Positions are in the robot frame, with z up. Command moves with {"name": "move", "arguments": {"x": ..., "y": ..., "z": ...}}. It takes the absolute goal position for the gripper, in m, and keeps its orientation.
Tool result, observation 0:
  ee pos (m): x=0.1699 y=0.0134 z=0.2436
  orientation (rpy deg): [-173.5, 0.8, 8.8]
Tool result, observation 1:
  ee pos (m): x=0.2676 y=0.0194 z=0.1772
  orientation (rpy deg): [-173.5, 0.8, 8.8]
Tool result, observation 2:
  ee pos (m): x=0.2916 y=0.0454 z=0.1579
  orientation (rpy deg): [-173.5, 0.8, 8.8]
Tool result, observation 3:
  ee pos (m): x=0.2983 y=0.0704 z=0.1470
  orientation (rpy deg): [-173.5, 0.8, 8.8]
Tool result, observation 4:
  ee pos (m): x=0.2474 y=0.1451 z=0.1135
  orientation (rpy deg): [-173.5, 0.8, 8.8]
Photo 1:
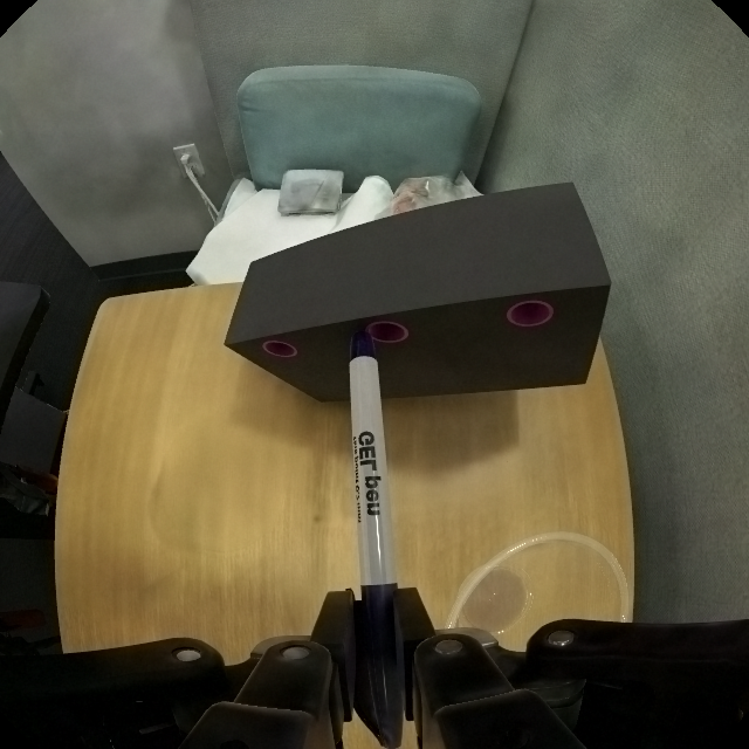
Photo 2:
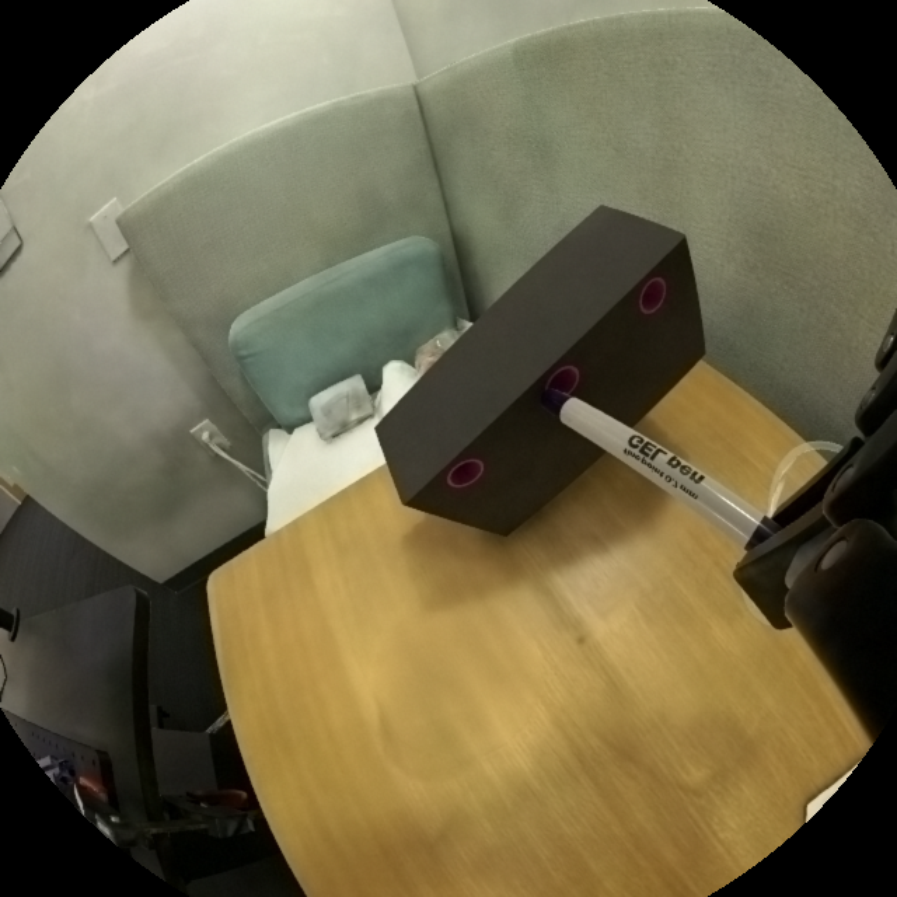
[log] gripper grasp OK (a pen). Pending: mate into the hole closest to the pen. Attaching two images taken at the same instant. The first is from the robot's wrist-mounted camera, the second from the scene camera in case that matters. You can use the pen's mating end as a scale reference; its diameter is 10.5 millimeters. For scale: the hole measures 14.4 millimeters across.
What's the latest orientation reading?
[-173.5, 0.8, 8.8]
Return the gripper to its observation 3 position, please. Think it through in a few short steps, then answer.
Now at x=0.2474 y=0.1451 z=0.1135
Move by x=0.0509 y=-0.0747 z=0.0335
x: 0.2474 + 0.0509 = 0.2983
y: 0.1451 - 0.0747 = 0.0704
z: 0.1135 + 0.0335 = 0.1470
=> {"name": "move", "arguments": {"x": 0.2983, "y": 0.0704, "z": 0.1470}}
